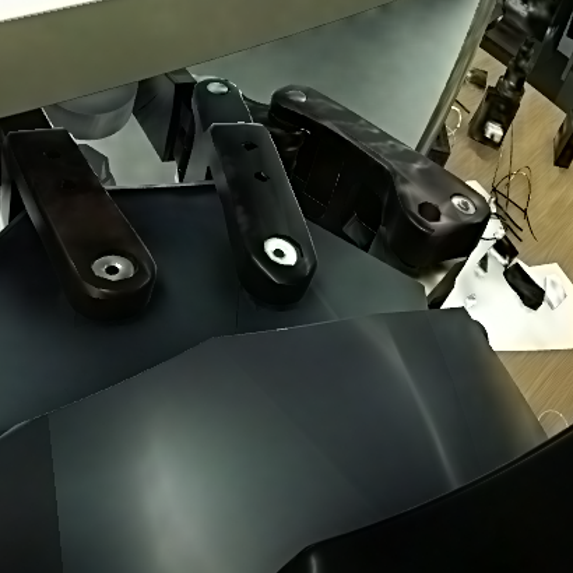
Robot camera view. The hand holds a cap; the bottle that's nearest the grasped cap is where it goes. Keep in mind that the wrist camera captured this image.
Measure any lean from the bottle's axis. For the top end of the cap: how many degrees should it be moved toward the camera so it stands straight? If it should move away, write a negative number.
-10°
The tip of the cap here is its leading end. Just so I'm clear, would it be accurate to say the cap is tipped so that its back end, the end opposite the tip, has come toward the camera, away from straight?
Yes
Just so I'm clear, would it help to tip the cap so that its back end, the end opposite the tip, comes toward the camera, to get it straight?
No
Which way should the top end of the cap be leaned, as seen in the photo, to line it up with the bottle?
Left
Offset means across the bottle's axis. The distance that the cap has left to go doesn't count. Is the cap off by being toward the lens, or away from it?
Away from the lens, 4.5 mm.
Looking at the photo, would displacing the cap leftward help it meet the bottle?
Yes
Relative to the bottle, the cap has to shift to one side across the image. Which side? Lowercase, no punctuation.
left
